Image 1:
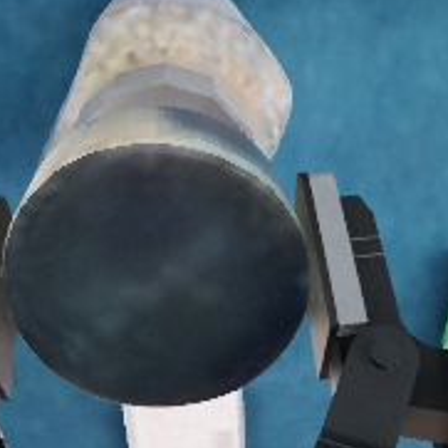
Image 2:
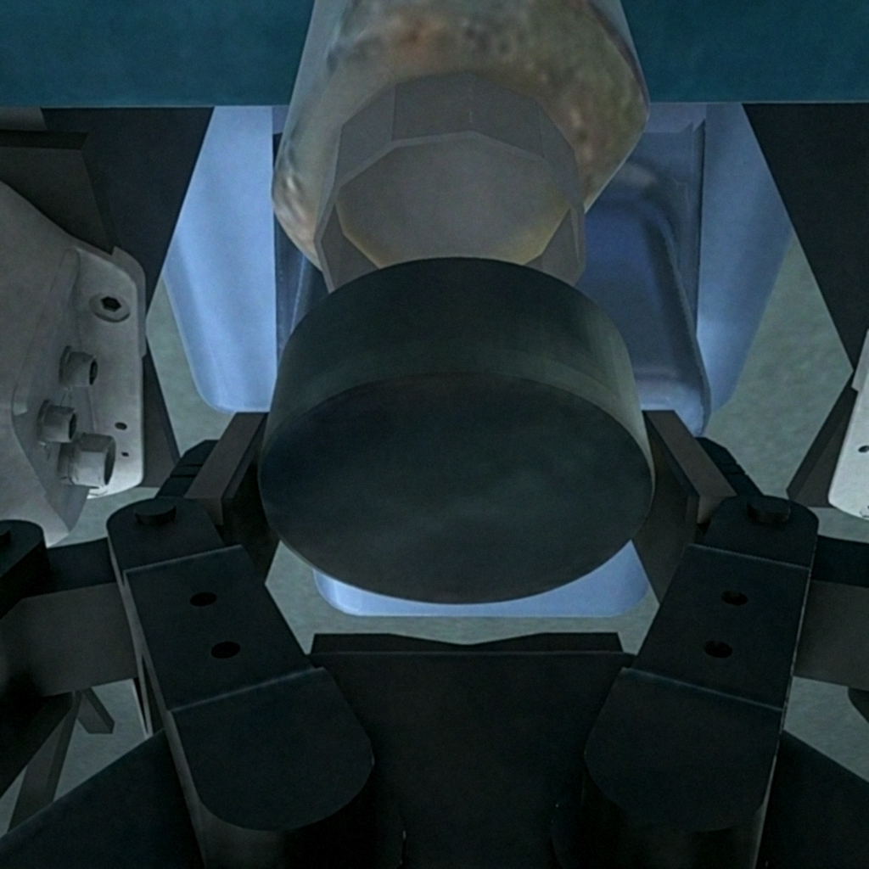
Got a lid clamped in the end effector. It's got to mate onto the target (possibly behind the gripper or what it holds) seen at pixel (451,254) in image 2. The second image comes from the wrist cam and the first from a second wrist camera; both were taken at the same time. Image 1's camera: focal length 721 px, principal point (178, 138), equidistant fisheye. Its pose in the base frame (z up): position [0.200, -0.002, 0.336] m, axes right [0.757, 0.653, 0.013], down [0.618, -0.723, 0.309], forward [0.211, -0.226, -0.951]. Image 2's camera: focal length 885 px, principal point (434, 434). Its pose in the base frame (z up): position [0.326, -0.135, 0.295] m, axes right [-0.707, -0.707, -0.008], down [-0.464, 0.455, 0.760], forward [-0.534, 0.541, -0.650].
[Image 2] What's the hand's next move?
It's lined up and straight, so slide it straight on.
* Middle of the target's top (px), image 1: (160, 176)
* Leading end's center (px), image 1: (157, 235)
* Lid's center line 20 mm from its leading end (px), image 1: (155, 279)
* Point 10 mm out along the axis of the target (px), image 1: (160, 190)
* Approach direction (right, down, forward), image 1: [-0.01, -0.31, 0.95]
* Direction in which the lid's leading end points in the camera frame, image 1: [-0.01, -0.31, 0.95]
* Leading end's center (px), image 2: (454, 396)
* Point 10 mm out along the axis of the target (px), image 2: (451, 286)
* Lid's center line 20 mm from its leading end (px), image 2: (456, 487)
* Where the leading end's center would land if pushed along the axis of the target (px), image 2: (453, 256)
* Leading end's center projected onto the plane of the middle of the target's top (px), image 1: (159, 175)
